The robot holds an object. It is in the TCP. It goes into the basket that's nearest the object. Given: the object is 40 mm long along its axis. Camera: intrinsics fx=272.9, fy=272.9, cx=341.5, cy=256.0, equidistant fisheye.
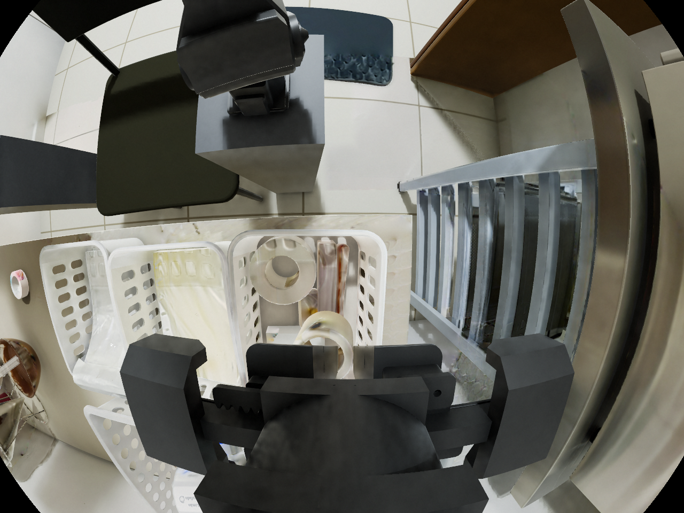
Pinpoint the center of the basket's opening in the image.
(308, 331)

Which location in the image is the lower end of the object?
(326, 335)

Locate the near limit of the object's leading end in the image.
(325, 310)

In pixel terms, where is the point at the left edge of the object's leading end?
(301, 336)

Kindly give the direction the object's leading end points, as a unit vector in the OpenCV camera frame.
[0.03, -0.07, 1.00]

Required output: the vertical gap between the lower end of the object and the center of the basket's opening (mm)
11 mm

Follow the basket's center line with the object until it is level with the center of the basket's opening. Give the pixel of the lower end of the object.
(325, 329)

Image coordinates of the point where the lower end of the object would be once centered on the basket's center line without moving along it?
(308, 337)

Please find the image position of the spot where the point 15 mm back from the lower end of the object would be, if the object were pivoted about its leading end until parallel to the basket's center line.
(328, 344)

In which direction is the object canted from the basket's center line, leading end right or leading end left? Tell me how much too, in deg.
Right, 8.2 deg

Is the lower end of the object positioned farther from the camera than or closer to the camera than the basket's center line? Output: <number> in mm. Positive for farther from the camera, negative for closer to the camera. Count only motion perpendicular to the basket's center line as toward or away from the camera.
-1

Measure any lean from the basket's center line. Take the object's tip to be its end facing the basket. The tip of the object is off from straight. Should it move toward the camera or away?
toward

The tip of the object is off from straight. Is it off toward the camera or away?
away

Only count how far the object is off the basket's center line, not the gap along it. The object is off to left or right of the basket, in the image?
Right

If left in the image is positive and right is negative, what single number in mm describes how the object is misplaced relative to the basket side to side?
-14 mm
